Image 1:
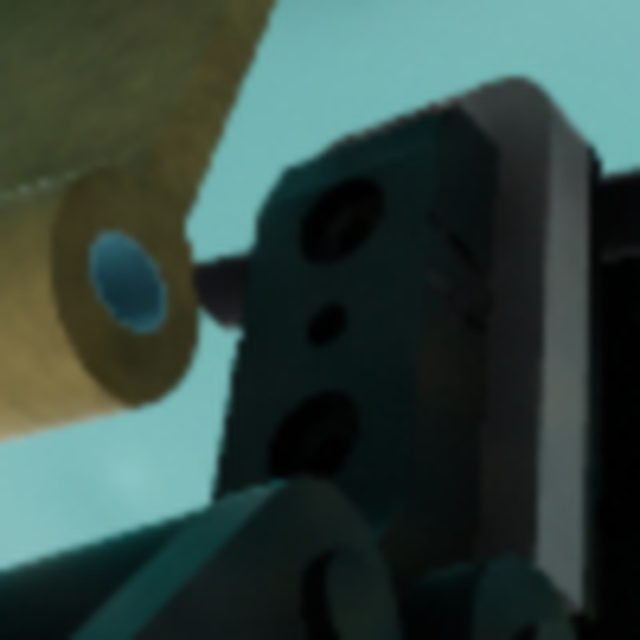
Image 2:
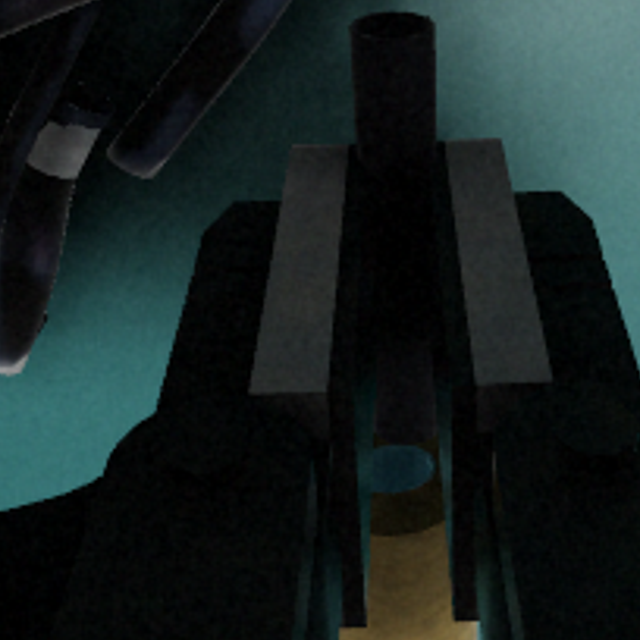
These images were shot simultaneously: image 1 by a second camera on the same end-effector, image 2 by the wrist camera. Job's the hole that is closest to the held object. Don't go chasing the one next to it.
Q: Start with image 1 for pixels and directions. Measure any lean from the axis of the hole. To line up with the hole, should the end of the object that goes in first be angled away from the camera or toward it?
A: toward
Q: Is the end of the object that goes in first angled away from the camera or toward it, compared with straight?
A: away
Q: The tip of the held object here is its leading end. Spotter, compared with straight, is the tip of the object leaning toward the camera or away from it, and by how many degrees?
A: Away from the camera, 2°
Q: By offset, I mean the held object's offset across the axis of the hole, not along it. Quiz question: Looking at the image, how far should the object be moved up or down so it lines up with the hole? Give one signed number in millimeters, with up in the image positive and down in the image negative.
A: +2.7 mm
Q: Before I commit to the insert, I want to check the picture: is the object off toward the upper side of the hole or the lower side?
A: It's off toward the lower side in the picture.
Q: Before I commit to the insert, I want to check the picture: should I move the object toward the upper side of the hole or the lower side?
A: Move it toward the upper side in the picture.
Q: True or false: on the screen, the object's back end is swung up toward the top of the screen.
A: False
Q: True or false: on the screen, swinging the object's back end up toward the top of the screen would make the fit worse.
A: False
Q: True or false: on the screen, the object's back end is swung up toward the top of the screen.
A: False
